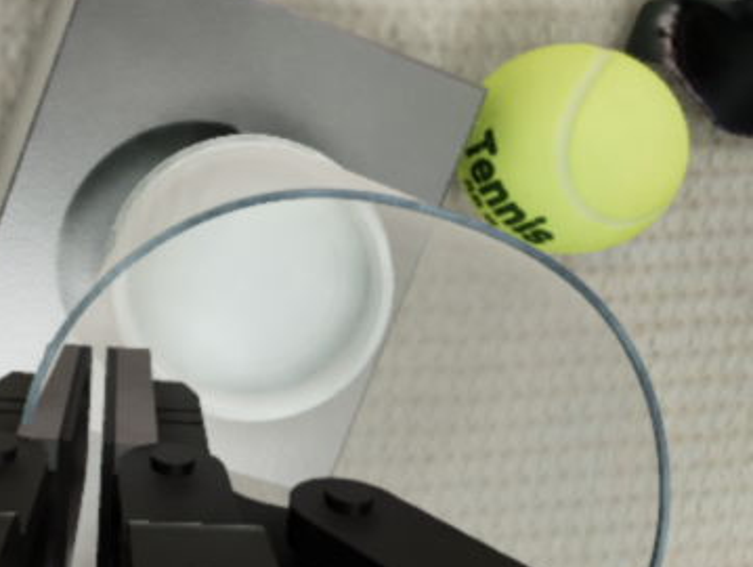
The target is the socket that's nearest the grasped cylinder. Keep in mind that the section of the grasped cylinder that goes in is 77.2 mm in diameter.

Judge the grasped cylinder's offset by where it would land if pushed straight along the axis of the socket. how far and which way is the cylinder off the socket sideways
10.5 mm right
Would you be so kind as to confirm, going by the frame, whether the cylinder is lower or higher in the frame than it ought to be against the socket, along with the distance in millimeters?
Lower, 1.4 mm
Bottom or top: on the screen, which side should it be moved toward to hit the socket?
top
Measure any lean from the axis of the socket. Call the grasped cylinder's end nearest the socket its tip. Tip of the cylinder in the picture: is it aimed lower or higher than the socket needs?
lower
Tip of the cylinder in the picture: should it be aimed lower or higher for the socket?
higher
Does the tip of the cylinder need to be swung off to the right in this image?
No.
